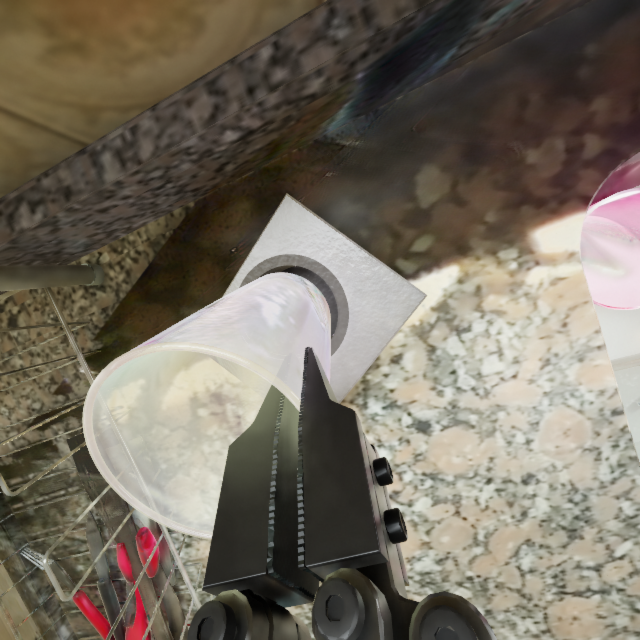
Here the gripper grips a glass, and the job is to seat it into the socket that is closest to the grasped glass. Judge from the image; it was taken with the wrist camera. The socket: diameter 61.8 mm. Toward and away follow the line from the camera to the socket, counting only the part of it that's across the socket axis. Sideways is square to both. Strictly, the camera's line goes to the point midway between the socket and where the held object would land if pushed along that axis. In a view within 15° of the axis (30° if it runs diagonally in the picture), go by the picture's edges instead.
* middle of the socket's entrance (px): x=290, y=314
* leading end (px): x=285, y=316
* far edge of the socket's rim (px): x=251, y=335
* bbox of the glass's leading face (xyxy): [241, 271, 330, 356]
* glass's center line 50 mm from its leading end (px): x=262, y=355
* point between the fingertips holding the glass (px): x=303, y=349
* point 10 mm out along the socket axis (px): x=285, y=316
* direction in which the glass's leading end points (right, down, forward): [0.11, -0.36, 0.93]
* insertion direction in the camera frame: [0.17, -0.16, 0.97]
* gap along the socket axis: 12.3 mm
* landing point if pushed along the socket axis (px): x=290, y=313
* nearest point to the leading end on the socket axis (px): x=284, y=317
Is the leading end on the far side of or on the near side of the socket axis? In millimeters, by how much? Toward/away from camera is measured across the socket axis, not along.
near side, 0.5 mm
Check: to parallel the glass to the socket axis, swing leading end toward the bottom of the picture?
yes
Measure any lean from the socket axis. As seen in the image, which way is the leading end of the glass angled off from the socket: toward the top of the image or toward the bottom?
top
